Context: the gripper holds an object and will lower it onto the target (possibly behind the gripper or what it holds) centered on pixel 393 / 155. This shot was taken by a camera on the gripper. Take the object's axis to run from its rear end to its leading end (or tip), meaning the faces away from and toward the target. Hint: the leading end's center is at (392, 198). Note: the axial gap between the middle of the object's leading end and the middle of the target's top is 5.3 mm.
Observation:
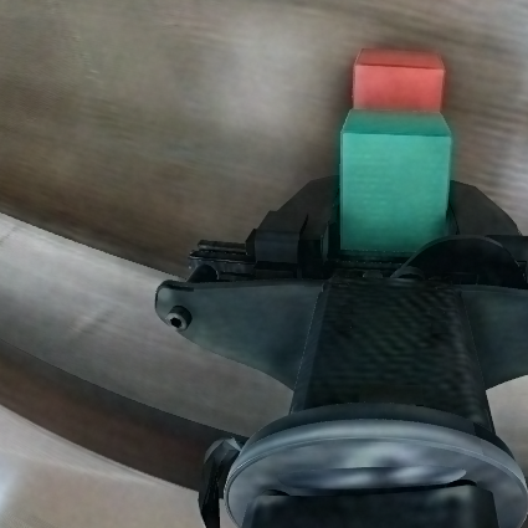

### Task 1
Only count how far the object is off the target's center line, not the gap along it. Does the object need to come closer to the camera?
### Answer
Yes.

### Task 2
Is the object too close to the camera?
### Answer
No.

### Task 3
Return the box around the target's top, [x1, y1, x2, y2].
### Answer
[346, 61, 446, 237]

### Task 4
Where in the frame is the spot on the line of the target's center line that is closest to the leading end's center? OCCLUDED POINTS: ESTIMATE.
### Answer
(393, 161)

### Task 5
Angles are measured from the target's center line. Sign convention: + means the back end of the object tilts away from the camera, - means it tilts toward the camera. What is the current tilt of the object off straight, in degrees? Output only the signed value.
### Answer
-5

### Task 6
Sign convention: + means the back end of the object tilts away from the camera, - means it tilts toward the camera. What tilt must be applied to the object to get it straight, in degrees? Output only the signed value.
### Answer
+5

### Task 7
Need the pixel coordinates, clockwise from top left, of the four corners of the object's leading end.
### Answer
(348, 107), (442, 111), (430, 276), (348, 273)

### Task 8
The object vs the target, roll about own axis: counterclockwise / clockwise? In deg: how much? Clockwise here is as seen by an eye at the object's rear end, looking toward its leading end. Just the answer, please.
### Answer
counterclockwise, 2 degrees

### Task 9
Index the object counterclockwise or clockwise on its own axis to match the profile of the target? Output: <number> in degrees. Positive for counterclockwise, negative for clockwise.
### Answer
-2

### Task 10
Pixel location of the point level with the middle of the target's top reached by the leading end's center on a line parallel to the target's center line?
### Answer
(392, 191)
